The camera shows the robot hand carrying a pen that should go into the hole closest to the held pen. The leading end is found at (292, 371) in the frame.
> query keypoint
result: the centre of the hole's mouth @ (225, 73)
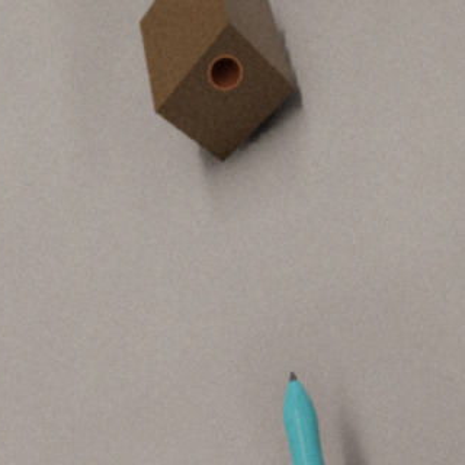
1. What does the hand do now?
Tilt the pen's tail end 2.6 degrees right and 10.7 degrees farther from the camera, pivoting on its leading end. Move the pen 1.5 mm right and 9.1 mm farther from the camera. Then push it straight in.
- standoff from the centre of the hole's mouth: 141.2 mm
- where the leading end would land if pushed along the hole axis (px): (216, 50)
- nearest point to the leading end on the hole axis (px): (300, 384)
